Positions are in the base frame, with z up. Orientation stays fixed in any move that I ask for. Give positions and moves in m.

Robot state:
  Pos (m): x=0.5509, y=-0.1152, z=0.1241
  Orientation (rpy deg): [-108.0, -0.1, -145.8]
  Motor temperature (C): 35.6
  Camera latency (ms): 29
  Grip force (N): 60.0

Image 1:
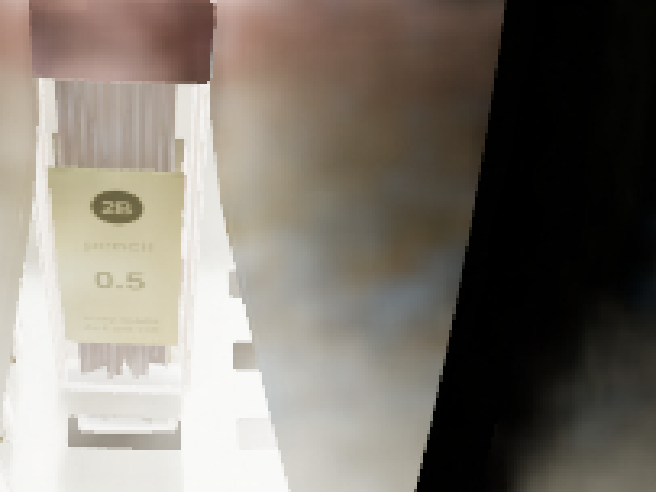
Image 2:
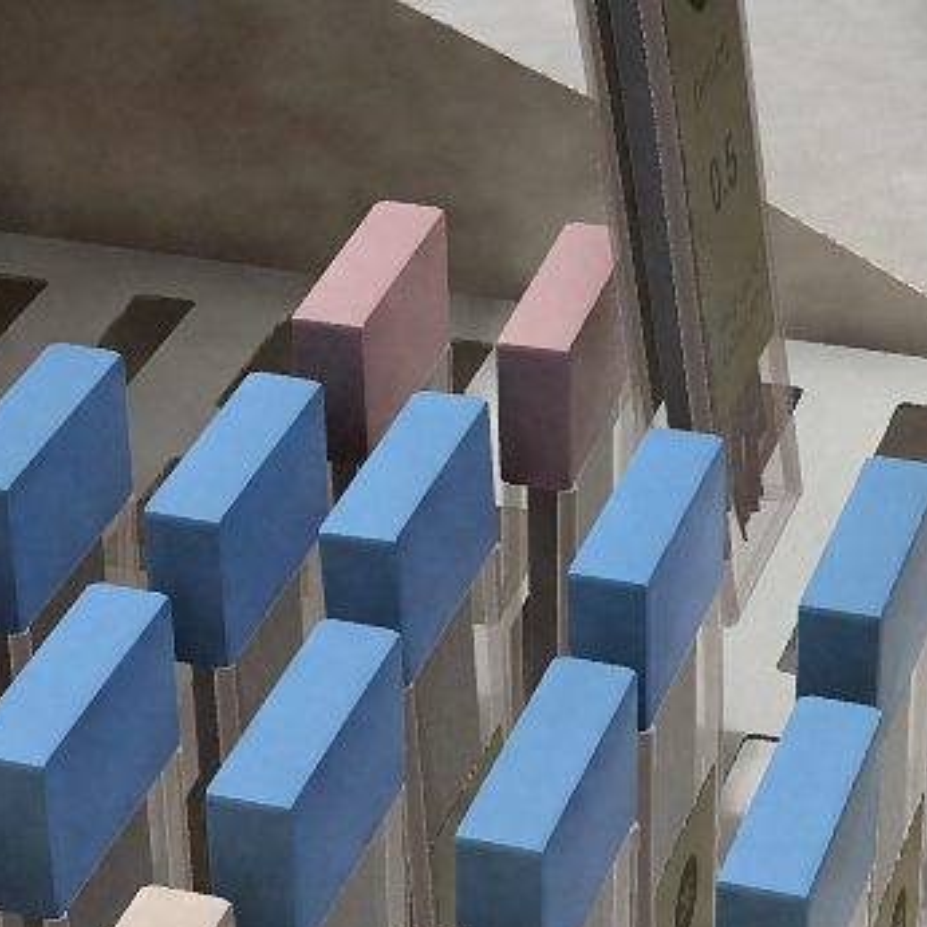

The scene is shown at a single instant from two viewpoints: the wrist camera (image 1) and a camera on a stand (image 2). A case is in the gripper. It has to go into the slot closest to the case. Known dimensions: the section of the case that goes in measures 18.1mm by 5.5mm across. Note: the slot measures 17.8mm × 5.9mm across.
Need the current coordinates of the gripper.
x=0.5509, y=-0.1152, z=0.1241
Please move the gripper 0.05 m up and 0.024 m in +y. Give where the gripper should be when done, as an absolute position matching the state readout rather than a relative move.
x=0.5509, y=-0.0912, z=0.1741
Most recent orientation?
[-108.0, -0.1, -145.8]
